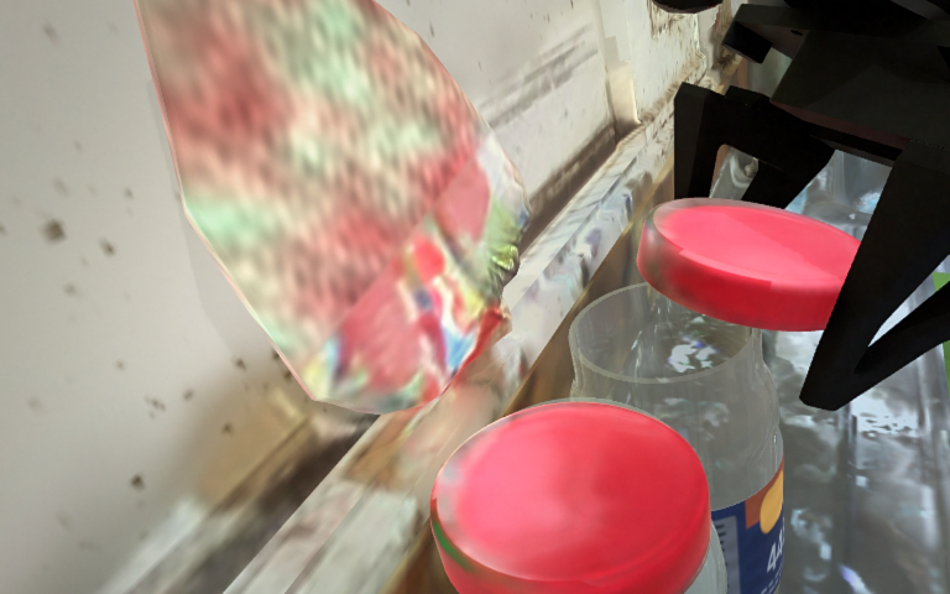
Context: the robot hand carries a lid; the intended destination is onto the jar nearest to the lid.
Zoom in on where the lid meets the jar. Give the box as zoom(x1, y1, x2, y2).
zoom(360, 0, 950, 590)
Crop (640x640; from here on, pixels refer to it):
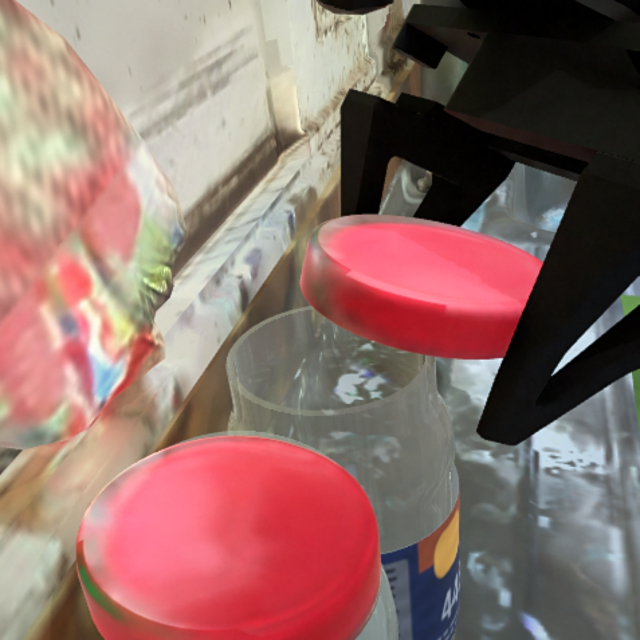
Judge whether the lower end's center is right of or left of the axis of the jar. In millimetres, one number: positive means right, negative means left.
27
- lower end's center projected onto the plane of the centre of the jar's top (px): (415, 337)
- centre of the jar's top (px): (325, 352)
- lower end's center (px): (414, 301)
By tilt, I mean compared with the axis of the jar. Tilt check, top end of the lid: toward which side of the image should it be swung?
Left
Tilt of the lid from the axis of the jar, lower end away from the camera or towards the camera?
towards
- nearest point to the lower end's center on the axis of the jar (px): (321, 317)
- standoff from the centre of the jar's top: 13 mm
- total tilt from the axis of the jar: 17 degrees
